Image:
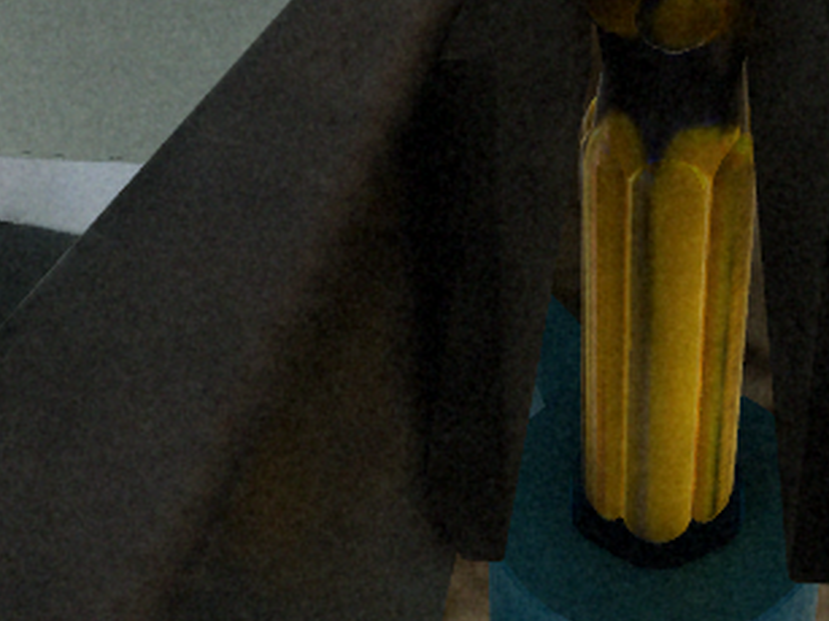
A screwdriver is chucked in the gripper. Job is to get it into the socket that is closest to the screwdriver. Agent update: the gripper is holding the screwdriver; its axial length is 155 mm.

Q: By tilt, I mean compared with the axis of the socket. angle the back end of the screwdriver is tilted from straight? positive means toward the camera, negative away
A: +7°
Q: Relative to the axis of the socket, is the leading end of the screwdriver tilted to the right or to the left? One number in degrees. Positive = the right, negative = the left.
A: 1
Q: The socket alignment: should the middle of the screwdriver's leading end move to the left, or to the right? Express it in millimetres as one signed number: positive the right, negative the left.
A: 0.0
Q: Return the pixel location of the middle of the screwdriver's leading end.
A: (657, 481)
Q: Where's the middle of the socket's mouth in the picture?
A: (657, 489)
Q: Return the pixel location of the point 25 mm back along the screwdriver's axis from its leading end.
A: (662, 311)
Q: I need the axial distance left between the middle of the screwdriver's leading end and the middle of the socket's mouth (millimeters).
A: 0.9 mm
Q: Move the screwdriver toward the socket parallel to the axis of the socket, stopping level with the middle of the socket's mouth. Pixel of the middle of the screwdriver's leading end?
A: (657, 488)
